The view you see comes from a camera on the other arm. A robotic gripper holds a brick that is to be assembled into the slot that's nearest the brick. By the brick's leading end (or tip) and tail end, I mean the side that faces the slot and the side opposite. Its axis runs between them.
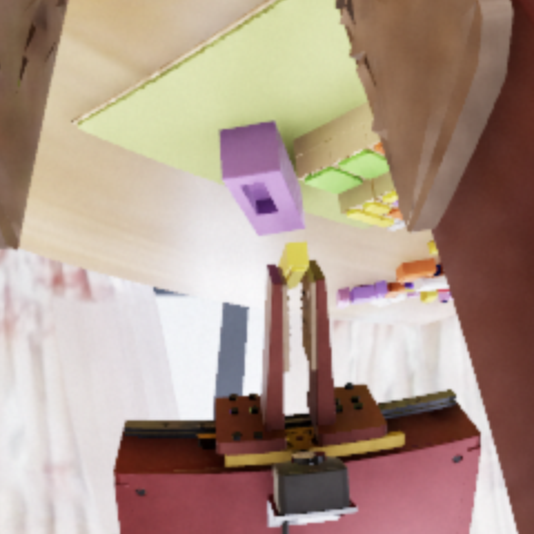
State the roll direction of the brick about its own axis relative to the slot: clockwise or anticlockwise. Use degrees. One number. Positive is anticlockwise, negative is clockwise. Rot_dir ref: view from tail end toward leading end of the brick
-14.9
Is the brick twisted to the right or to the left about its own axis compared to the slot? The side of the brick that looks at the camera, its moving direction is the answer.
right
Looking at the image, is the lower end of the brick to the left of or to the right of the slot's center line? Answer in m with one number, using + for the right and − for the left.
0.010
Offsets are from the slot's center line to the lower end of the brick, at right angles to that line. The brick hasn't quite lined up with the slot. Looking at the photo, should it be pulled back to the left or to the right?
It should be pulled back to the left.
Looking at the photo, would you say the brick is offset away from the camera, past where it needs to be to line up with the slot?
Yes
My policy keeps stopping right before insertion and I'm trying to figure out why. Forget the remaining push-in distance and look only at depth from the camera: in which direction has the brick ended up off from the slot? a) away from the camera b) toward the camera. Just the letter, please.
a
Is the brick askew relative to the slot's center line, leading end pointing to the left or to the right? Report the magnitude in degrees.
right, 0.3°
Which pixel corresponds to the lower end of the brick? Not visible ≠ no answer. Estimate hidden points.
(291,254)
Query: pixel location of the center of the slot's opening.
(260,199)
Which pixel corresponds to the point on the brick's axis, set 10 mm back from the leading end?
(293,277)
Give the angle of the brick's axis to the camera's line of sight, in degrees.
73.9°
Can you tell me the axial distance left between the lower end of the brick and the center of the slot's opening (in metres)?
0.018 m
